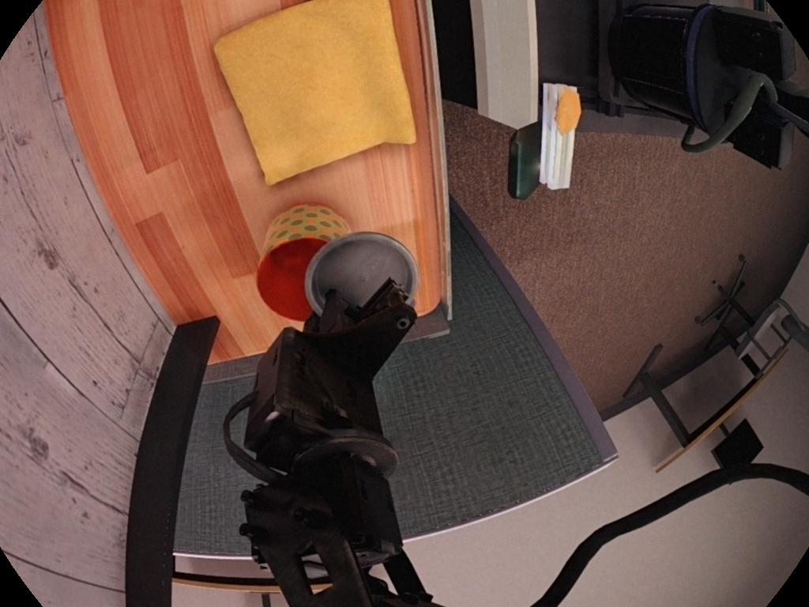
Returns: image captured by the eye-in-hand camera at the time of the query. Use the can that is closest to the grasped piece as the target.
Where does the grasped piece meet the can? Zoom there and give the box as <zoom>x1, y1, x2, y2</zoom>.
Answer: <zoom>160, 100, 540, 480</zoom>
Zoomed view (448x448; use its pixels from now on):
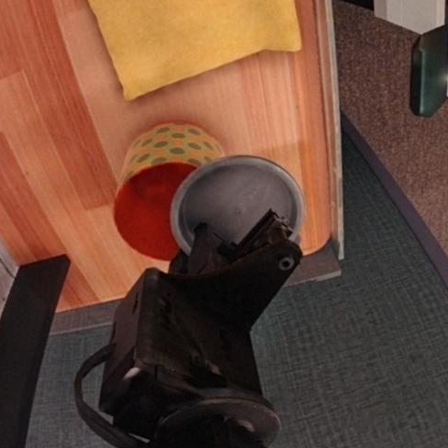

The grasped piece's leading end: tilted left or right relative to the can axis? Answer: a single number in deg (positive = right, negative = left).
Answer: 1

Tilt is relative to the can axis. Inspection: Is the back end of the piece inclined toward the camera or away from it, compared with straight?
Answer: The back end is inclined 4° toward the camera.

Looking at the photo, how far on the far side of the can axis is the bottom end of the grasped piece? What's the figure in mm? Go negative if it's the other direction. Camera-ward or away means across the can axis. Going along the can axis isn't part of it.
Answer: -4.3

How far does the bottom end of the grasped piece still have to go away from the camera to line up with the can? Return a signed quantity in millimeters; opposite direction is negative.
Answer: 4.3
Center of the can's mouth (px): (173, 216)
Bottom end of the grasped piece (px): (237, 211)
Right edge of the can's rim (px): (233, 211)
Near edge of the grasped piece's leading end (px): (236, 160)
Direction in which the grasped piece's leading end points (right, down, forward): [-0.21, -0.59, 0.78]
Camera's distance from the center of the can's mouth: 19.9 cm
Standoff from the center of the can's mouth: 6.4 mm
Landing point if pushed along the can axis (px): (235, 204)
